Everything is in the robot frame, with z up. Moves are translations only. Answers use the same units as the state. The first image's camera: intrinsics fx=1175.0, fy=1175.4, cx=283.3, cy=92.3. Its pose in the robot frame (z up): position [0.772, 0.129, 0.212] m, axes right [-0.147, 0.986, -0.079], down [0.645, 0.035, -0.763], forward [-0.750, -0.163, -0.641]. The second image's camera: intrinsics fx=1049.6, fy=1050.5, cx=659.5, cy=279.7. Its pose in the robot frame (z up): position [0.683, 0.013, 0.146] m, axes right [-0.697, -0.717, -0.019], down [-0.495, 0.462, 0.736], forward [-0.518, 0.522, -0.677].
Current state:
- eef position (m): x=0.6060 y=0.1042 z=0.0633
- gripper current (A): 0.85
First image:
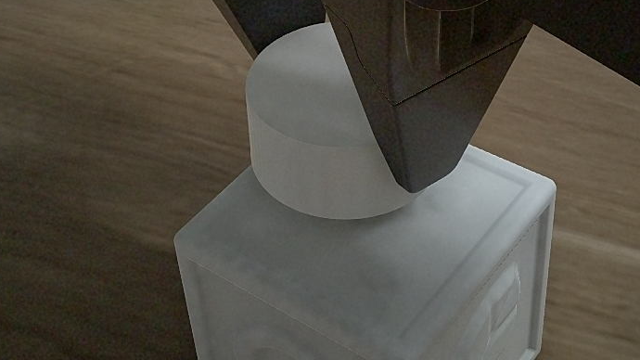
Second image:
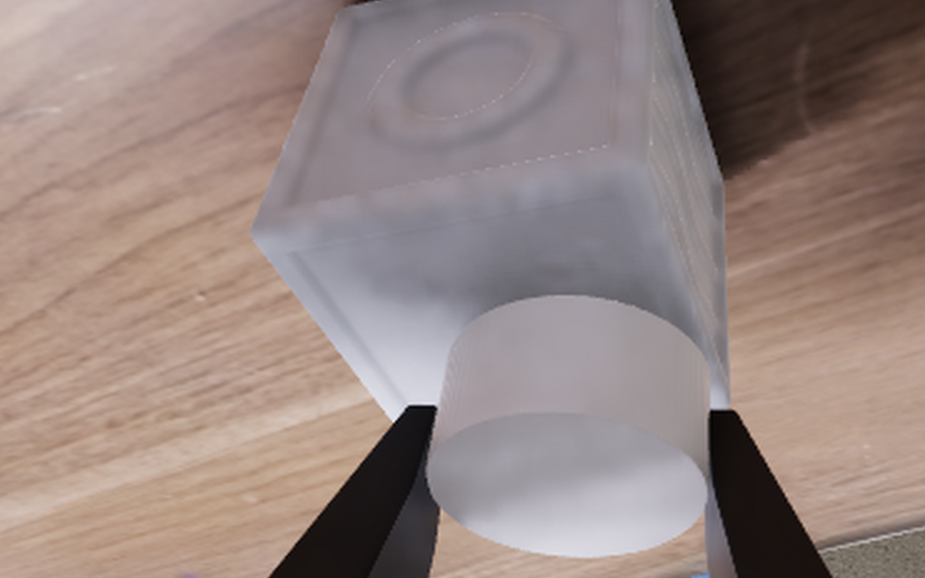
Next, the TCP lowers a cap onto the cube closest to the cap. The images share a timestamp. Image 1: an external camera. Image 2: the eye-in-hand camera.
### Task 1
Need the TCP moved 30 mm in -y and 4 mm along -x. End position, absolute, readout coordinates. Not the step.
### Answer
x=0.6020 y=0.0742 z=0.0633
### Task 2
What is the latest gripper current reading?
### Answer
0.85 A
